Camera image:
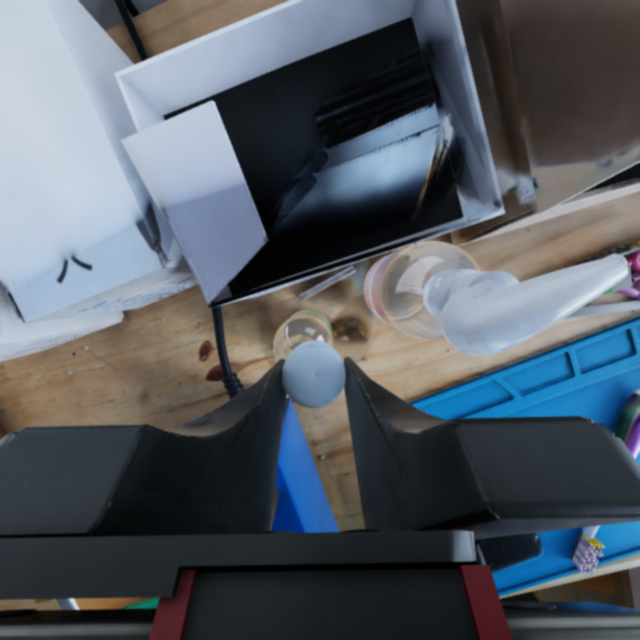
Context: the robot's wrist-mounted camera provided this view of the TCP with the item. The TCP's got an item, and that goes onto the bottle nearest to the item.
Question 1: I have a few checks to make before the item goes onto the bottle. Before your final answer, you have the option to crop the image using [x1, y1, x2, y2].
[240, 280, 400, 440]
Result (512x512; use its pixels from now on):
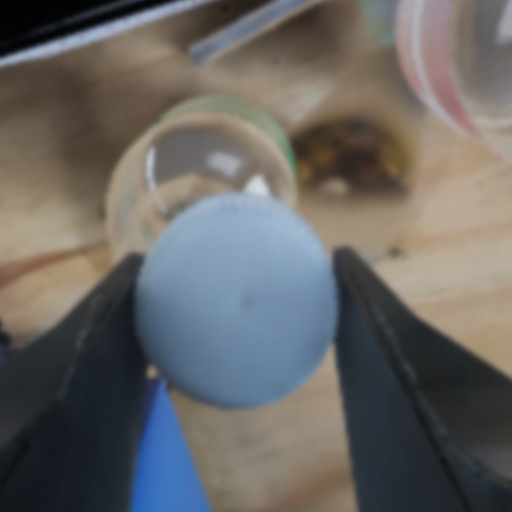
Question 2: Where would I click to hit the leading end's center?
(238, 281)
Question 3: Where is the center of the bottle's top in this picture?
(181, 264)
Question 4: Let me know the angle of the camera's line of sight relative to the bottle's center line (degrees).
18°
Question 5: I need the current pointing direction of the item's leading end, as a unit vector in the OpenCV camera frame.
[0.00, -0.02, 1.00]
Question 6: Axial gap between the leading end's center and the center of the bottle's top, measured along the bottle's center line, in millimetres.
6.3 mm
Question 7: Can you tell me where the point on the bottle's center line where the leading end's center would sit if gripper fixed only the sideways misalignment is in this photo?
(177, 275)
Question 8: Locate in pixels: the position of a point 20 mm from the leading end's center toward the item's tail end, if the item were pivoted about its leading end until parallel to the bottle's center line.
(233, 322)
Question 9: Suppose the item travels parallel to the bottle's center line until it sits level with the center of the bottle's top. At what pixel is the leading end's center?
(240, 270)
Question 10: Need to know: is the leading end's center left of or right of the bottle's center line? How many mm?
Right, 10.7 mm
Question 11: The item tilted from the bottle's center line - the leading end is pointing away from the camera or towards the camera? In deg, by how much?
Away, 7°
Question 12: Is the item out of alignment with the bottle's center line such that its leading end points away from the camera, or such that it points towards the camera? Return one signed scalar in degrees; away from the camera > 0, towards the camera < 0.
7
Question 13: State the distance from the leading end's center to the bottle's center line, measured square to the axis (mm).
10.9 mm
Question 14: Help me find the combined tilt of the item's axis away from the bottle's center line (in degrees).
7°
